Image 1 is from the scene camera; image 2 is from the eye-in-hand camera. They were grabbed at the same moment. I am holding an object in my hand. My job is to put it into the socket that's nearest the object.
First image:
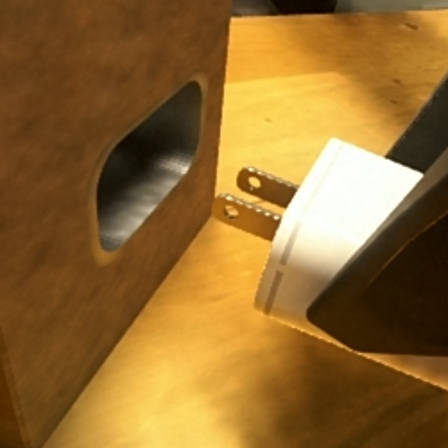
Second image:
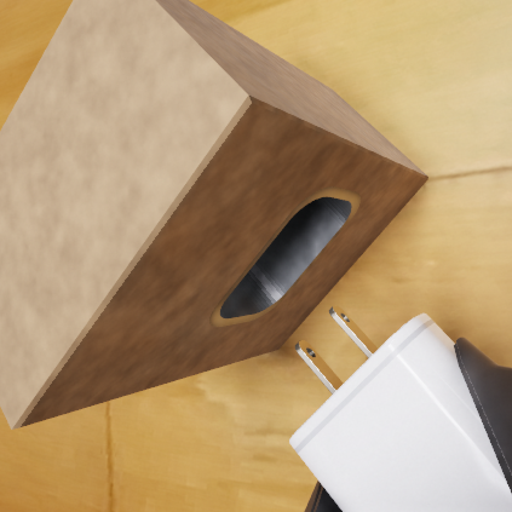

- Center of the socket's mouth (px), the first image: (156, 161)
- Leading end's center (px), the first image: (226, 188)
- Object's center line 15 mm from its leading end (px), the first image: (291, 215)
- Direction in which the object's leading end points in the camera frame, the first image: [-0.93, -0.37, 0.01]
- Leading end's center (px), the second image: (315, 325)
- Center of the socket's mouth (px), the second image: (288, 260)
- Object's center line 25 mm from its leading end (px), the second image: (384, 404)
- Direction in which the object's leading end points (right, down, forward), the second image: [-0.66, -0.69, 0.30]
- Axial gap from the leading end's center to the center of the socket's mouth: 18 mm
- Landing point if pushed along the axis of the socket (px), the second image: (272, 272)
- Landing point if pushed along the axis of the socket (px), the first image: (145, 162)
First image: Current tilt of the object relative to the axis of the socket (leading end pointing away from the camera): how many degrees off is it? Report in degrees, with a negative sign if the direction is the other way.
-2
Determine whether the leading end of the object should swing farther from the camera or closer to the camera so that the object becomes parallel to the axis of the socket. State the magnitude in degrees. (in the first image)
2° farther
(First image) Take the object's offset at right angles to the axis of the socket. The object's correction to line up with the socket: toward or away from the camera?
Away
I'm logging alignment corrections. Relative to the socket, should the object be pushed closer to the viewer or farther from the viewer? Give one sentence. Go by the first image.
It should be pushed farther from the viewer.
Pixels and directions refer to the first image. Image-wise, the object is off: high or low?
Low
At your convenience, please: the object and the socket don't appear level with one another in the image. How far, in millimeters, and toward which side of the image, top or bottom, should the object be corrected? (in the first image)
Toward the top, 1 mm
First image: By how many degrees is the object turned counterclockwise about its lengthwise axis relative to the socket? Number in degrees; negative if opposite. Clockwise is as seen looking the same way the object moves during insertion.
-7
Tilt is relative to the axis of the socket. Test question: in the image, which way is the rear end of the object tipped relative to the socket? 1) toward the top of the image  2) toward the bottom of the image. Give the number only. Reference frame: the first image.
2
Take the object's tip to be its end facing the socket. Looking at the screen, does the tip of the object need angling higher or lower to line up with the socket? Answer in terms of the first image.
Lower
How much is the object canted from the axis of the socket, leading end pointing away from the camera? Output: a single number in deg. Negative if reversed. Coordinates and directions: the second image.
-4
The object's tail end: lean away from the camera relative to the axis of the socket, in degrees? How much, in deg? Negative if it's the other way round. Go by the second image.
4
